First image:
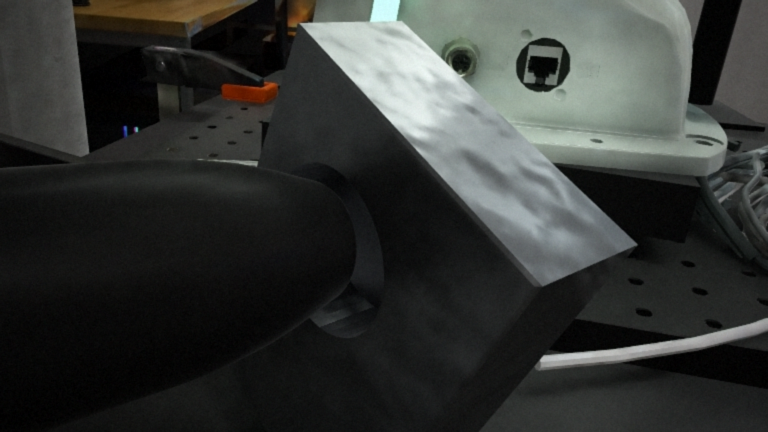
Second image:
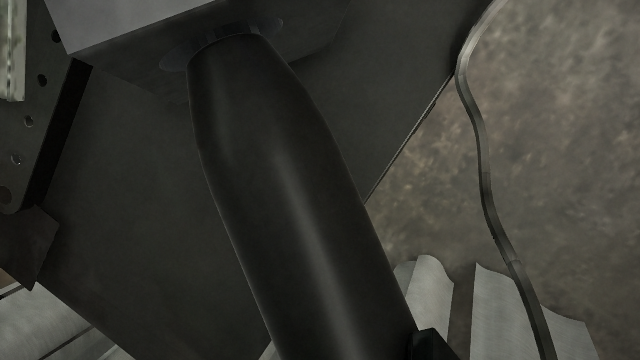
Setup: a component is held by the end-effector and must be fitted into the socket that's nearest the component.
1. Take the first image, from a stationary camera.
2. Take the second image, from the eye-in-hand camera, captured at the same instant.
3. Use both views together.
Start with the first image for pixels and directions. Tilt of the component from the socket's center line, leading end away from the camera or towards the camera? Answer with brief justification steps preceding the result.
If it were straight, the component would be seen about 57° from end-on
It's seen about 50° from end-on
Its rear end leans 57 - 50 = 7° towards the camera, so its leading end points away from the camera
Answer: Away

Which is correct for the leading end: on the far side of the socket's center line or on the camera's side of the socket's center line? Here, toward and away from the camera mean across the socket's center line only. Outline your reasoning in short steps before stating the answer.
The first image: leading end at (320, 240), socket at (324, 251)
The second image: leading end at (225, 51), socket at (222, 46)
Let g be the gap along the axis, d the offset away from the first image's camera, and s the offset downward in the first image
s ≈ -2.5 mm
In the first image it looks 0.2 mm out along the axis: 0.84 g + 0.55 d + 0.01 s = 0.2
In the second image it looks 0.2 mm across the axis (right is positive): -0.55 d + 0.84 s = 0.2
Solving: g = 3.0 mm, d = -4.2 mm
Answer: Camera's side

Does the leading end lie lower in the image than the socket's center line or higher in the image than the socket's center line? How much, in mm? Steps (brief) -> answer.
Leading end at (320, 240), socket at (324, 251)
Gap along the axis ≈ 3.0 mm
Pushed straight in, it lands at (331, 237)
Its miss has a component of 11.7 px up in the image
Scale that way ≈ 4.63 px/mm
Offset = 11.7 / 4.63 = 2.5 mm
Answer: 2.5 mm higher
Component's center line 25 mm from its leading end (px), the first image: (216, 259)
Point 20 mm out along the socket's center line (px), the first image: (243, 274)
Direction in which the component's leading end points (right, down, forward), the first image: [0.69, -0.12, 0.71]
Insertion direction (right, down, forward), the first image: [0.75, -0.20, 0.63]
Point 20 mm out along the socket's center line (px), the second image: (247, 108)
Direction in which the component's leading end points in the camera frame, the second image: [-0.39, -0.92, 0.04]
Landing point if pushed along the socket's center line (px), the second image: (221, 41)

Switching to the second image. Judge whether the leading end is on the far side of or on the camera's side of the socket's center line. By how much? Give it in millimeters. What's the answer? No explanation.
4.9 mm to the camera's side

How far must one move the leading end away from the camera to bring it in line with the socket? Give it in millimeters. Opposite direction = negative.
+4.9
